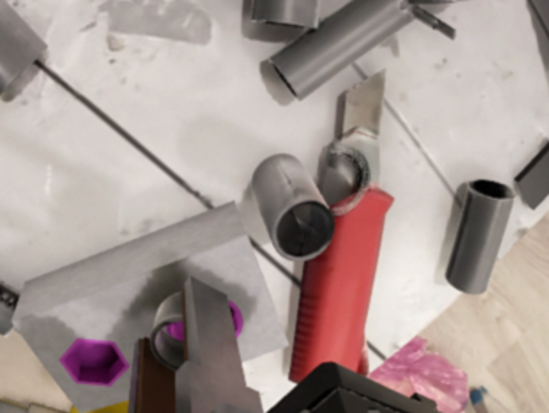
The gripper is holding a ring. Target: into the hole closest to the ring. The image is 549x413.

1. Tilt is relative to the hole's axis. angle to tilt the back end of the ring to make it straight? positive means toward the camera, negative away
-5°
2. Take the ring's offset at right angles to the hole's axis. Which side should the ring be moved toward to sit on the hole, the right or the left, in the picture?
right
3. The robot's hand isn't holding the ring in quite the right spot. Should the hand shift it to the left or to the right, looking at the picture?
It should shift it to the right.
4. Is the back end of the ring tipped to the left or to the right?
left
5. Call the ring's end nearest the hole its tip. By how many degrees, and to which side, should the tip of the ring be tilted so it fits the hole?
12° to the left
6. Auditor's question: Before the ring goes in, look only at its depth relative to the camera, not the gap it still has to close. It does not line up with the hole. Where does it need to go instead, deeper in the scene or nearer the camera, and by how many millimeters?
Deeper in the scene, 16 mm
